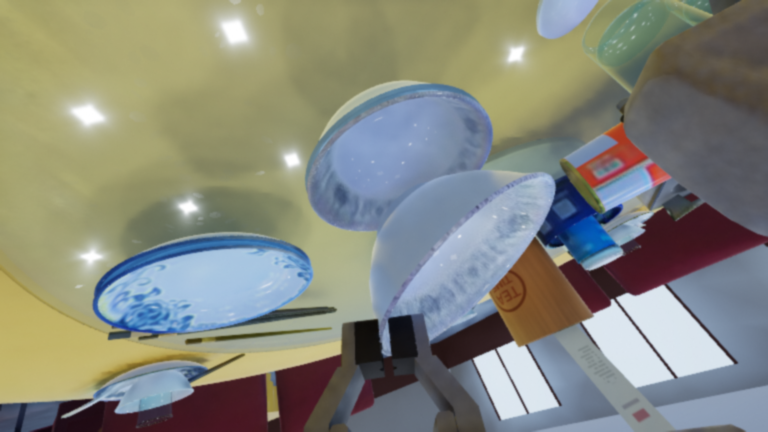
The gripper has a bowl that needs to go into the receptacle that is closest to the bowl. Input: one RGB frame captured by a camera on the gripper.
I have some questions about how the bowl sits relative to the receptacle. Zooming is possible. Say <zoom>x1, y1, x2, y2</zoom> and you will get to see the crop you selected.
<zoom>220, 60, 560, 400</zoom>
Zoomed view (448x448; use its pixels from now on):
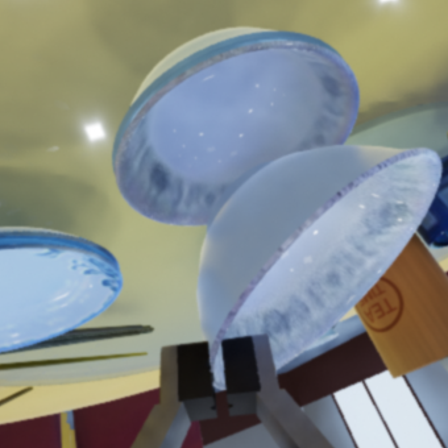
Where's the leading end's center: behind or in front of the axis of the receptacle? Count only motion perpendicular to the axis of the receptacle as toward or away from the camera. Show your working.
Leading end at (252, 208), receptacle at (243, 156)
Gap along the axis ≈ 23.3 mm
Pushed straight in, it lands at (233, 169)
Its miss has a component of 6.9 px away from the viewer
Scale that way ≈ 1.23 px/mm
Offset = 6.9 / 1.23 = 5.6 mm
So: behind
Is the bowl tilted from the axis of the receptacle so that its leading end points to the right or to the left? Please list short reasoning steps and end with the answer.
Leading end at (252, 208)
30 mm back along its center line: (300, 253)
If it were straight, that would be at (280, 268)
The difference has a component of 24.4 px to the right
At about 2.51 px/mm, that's 24.4 / 2.51 = 9.7 mm
Its rear end leans asin(9.7 / 30) = 19° that way, so its leading end points to the left
So: left
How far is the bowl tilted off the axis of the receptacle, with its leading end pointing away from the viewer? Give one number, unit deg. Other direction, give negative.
4
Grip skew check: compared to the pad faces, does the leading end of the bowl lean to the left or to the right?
left
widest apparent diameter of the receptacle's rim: 250 px
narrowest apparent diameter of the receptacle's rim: 149 px
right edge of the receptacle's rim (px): (356, 100)
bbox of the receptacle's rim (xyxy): [121, 49, 355, 223]
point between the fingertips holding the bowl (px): (215, 344)
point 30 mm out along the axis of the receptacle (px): (269, 208)
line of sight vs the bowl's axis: 60°
